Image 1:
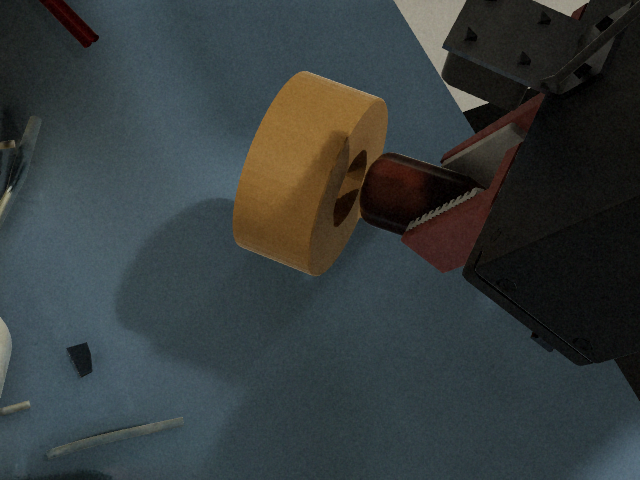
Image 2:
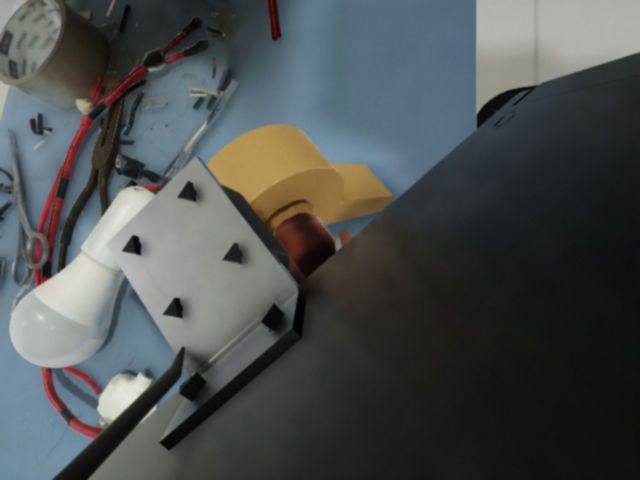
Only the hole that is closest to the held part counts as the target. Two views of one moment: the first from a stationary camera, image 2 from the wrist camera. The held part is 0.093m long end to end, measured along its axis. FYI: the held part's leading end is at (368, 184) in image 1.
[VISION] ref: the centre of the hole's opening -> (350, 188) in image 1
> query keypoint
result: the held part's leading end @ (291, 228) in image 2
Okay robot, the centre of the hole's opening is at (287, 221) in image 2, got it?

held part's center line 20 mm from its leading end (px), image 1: (422, 202)
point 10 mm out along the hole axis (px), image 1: (376, 198)
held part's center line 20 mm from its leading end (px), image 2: (314, 261)
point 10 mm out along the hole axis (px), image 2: (298, 237)
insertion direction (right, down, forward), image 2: [-0.56, -0.73, 0.39]
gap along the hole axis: 7 mm
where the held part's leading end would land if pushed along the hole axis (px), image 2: (283, 217)
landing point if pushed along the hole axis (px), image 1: (351, 177)
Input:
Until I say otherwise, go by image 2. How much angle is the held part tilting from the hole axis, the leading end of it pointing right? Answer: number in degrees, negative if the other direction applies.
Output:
1
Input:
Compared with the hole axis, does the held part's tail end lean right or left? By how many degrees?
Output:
left, 1°
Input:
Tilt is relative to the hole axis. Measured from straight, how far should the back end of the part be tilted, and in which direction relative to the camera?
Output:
4°, away from the camera
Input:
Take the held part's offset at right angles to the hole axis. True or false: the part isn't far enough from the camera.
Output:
True
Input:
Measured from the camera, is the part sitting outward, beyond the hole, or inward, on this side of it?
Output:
Inward
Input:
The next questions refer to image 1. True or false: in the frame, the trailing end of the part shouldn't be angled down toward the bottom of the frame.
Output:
False
